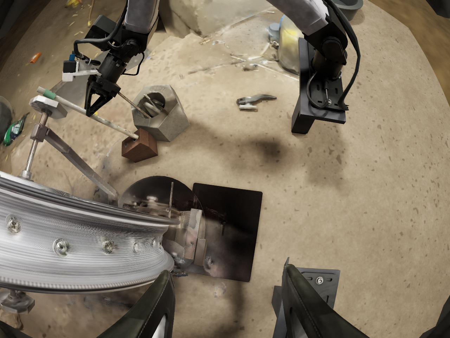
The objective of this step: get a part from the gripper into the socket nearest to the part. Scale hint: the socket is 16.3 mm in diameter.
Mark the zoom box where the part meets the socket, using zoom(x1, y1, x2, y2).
zoom(80, 70, 180, 170)
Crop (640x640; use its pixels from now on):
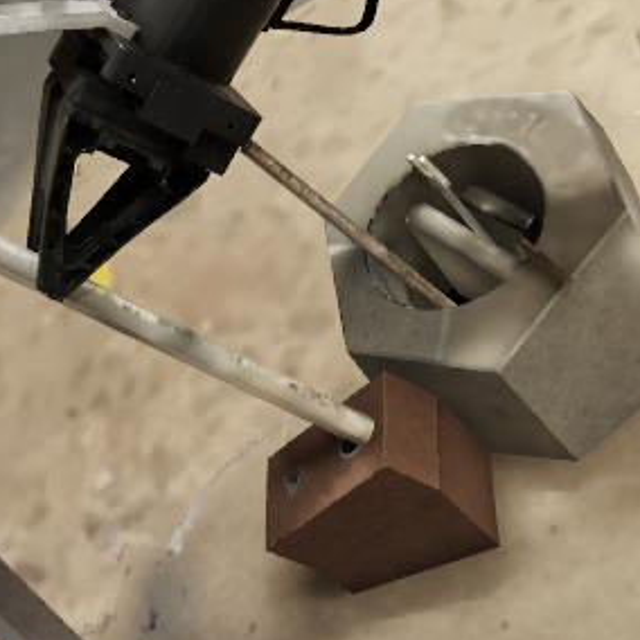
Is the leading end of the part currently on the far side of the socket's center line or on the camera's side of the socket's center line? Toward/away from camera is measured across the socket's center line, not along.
Camera's side
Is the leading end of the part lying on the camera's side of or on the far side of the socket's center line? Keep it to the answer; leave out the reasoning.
Camera's side
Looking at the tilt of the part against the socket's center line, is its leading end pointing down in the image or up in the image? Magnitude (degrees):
Down, 1°
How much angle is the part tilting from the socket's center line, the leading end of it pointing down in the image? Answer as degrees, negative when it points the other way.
+1
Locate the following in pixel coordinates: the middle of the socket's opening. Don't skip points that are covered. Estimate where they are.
(352, 437)
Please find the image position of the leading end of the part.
(364, 431)
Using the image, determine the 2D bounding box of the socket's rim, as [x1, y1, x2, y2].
[341, 420, 363, 454]
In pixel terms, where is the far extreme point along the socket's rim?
(343, 433)
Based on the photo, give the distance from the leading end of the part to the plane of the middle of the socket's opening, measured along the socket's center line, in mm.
1.0 mm
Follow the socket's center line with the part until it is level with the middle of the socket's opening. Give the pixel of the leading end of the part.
(366, 432)
